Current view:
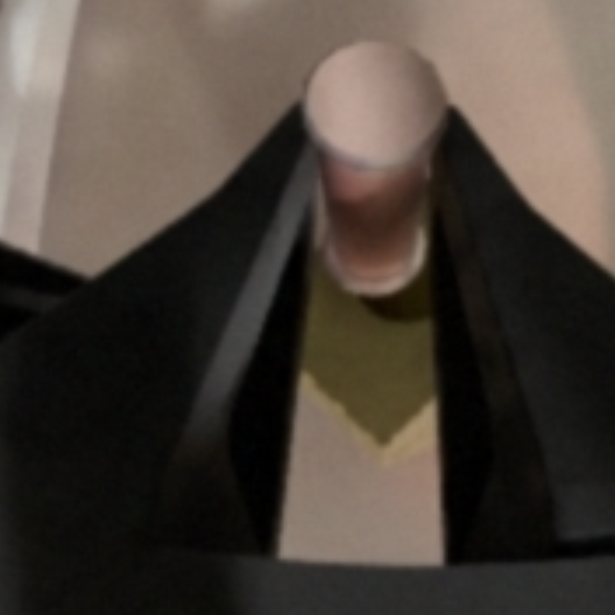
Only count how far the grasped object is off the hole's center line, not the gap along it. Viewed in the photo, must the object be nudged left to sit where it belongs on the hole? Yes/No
No
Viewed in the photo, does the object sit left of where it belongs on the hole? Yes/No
Yes
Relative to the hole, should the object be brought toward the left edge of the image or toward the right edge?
It should be brought toward the right edge.
